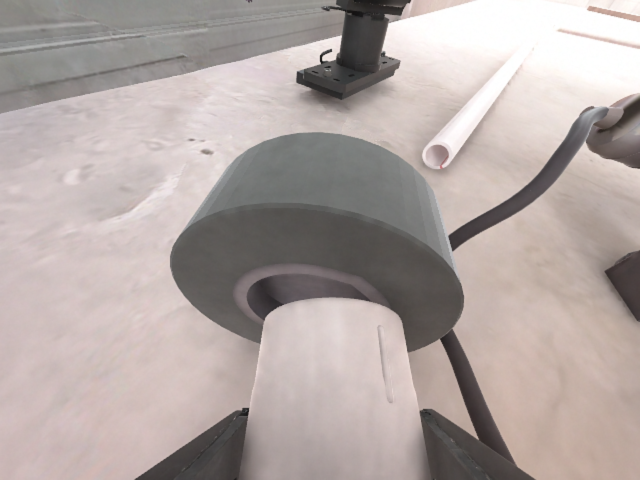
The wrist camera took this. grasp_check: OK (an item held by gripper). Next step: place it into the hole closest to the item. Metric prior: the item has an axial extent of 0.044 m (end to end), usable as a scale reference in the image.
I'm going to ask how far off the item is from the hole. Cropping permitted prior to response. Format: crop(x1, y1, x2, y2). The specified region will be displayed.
crop(150, 140, 490, 480)
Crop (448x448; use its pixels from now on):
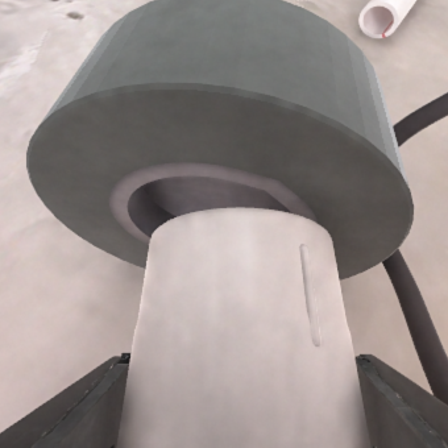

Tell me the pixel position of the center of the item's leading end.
[240, 243]

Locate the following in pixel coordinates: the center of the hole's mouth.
[211, 226]

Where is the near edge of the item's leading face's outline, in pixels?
[250, 205]

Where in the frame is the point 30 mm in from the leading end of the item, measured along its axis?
[241, 408]

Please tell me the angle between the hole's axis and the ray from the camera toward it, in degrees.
64 deg

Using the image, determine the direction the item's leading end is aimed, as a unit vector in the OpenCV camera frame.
[0.02, -0.80, 0.61]

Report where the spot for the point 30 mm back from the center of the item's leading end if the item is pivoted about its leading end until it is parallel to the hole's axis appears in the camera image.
[222, 406]

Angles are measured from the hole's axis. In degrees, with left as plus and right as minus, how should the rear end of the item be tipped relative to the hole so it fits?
+7°

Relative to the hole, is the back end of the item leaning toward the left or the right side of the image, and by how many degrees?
Toward the right side, 7 degrees

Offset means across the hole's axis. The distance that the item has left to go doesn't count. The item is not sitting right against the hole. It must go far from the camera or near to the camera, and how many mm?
Far from the camera, by 3.6 mm.

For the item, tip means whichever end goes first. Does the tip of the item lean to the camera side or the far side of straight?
It leans to the camera side, by 5°.
